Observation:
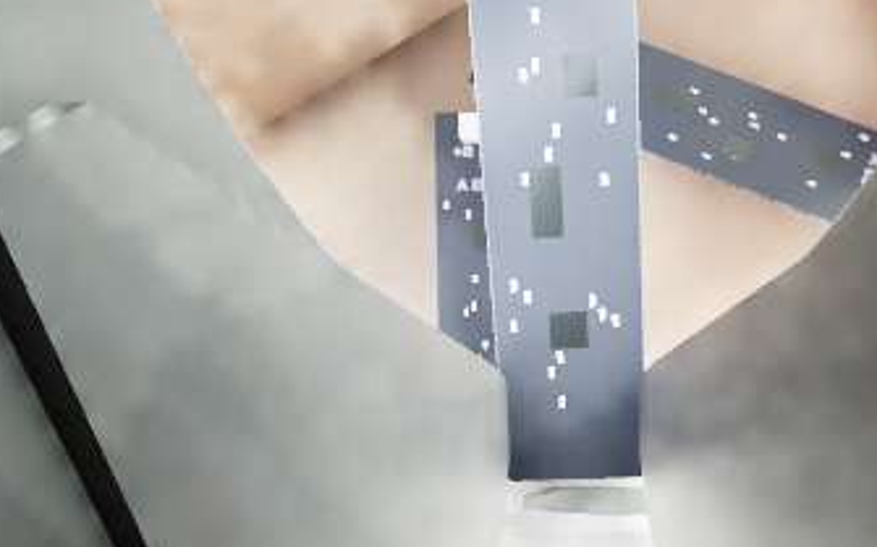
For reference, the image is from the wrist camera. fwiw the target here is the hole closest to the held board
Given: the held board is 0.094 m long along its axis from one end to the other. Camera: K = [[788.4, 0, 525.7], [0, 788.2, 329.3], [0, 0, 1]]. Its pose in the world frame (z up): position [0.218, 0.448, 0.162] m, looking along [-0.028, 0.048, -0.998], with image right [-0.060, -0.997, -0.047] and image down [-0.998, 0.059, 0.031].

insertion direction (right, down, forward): [0.00, 0.94, 0.33]
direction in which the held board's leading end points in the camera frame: [0.06, 0.96, 0.29]
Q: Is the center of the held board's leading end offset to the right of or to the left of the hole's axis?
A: left
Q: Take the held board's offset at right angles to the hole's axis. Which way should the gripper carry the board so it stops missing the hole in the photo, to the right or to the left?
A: It should carry it to the right.
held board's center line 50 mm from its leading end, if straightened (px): (586, 111)
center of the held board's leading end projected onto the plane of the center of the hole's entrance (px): (575, 494)
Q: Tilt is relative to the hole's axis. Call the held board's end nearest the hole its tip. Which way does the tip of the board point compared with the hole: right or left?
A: Right
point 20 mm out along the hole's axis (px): (634, 369)
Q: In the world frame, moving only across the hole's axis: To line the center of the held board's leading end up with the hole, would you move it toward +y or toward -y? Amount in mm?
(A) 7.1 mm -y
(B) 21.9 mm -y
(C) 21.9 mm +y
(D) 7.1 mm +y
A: A
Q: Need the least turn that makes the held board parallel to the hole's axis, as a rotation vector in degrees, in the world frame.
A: [1, -2, -4]
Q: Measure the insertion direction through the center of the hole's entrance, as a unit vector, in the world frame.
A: [-0.95, 0.08, -0.30]
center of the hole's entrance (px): (627, 501)
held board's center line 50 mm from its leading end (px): (558, 111)
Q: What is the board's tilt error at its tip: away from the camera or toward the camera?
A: The tip is off by 2° toward the camera.
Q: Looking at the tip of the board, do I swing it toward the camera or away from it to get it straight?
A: Away
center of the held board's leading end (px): (576, 478)
